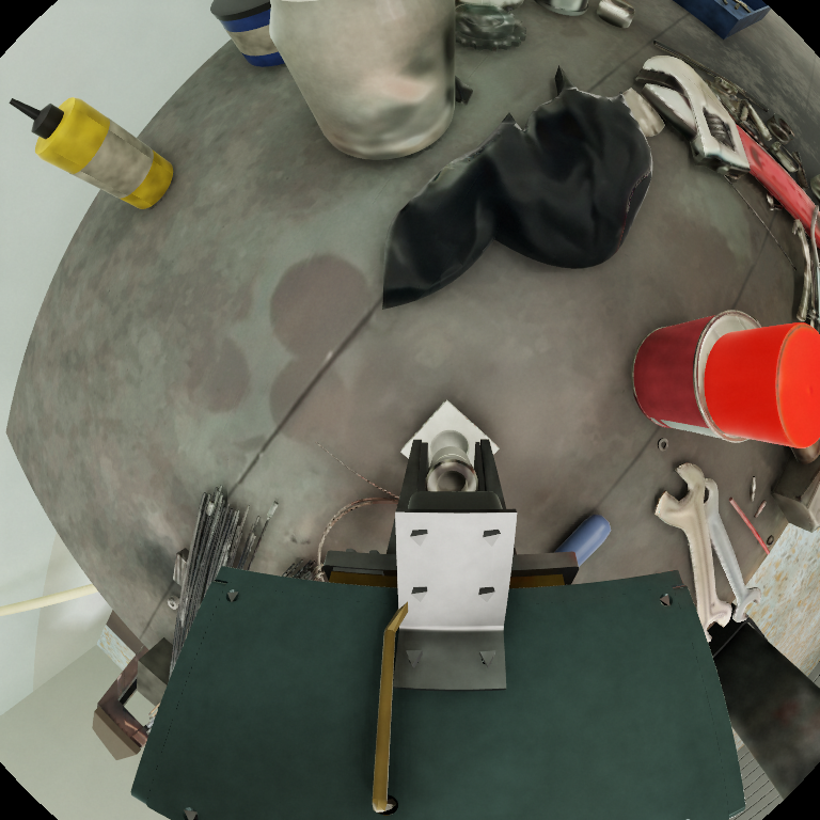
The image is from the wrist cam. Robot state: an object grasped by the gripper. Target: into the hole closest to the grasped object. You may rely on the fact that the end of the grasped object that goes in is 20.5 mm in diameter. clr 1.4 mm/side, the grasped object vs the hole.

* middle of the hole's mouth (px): x=449, y=449
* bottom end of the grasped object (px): x=450, y=465
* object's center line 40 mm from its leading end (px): x=452, y=483
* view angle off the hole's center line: 10 degrees
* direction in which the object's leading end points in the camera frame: [0.09, -0.03, 1.00]
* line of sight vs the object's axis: 11 degrees
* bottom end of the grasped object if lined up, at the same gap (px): x=450, y=459
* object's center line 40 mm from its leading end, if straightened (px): x=451, y=486
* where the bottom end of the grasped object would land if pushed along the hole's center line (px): x=449, y=454
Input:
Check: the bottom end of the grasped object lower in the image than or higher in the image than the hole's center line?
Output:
lower
